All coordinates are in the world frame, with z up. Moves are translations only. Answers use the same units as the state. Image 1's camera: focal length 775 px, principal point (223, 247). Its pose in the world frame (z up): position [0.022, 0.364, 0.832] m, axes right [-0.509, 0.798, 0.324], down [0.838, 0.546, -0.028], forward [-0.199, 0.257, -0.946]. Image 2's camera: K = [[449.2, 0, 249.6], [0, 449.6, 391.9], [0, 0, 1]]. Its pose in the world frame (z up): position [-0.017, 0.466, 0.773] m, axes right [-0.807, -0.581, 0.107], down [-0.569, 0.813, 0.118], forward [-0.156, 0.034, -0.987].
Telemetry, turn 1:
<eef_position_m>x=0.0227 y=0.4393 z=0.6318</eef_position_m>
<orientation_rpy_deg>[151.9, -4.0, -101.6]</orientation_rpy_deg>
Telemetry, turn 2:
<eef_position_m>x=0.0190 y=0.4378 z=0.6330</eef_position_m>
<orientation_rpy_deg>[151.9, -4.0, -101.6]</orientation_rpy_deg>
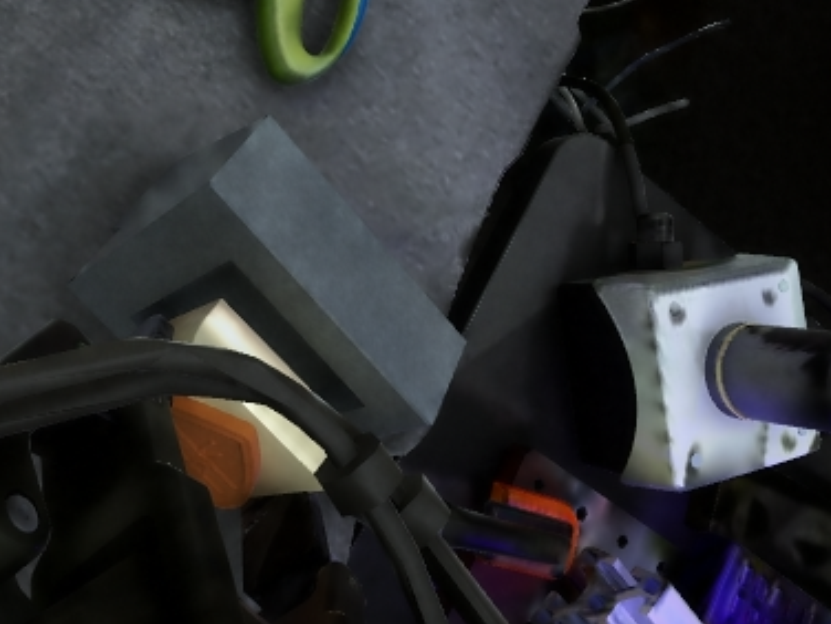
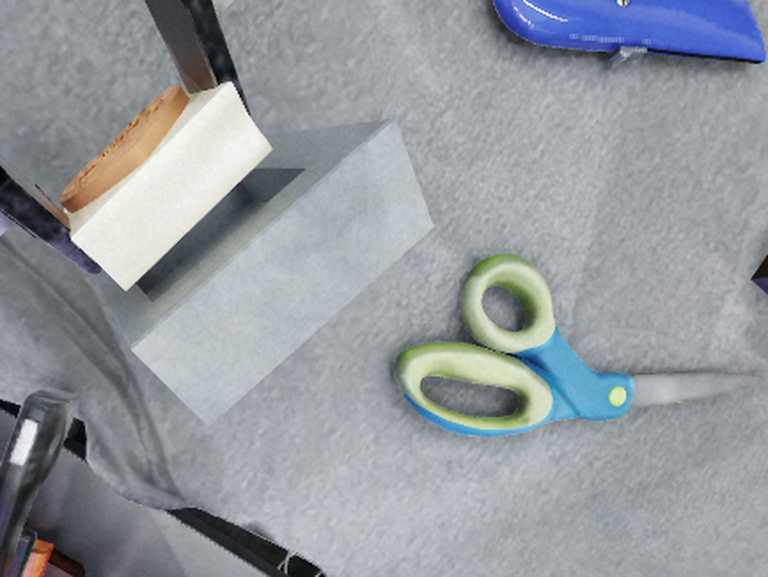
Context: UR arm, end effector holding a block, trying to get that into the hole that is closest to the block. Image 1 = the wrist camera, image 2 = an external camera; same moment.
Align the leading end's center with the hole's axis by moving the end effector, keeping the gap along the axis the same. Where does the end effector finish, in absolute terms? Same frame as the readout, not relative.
x=0.0171 y=0.4356 z=0.6357
